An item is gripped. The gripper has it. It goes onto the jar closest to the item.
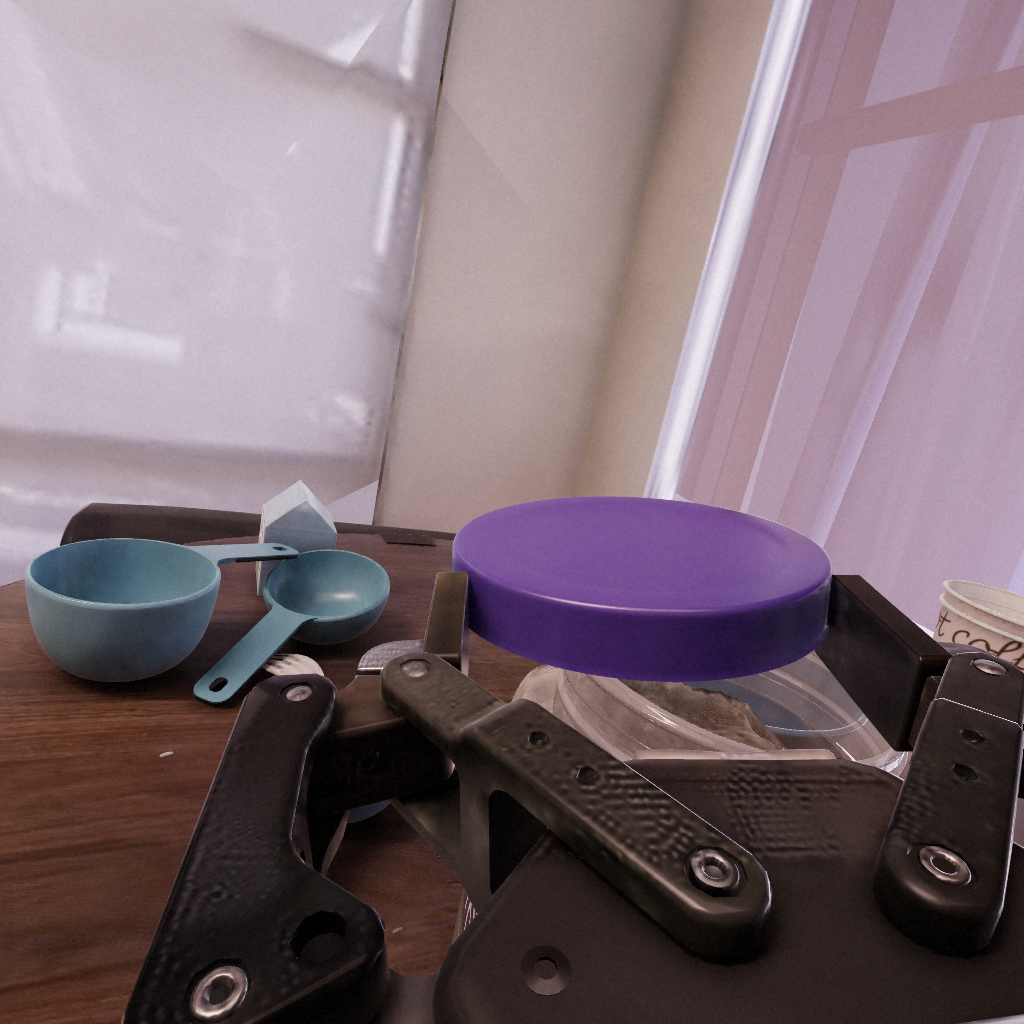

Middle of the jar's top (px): [732, 659]
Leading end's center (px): [631, 591]
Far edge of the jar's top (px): [737, 608]
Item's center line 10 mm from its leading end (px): [633, 555]
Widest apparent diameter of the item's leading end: 379 px
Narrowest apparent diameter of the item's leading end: 140 px
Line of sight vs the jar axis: 68°
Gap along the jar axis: 11.1 mm
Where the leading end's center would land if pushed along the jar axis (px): [620, 629]

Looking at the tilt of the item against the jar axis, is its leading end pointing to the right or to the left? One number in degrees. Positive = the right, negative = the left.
+11

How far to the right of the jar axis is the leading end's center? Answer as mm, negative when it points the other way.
-29.4

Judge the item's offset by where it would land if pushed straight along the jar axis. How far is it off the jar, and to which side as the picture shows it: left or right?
29.4 mm to the left
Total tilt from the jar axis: 12°
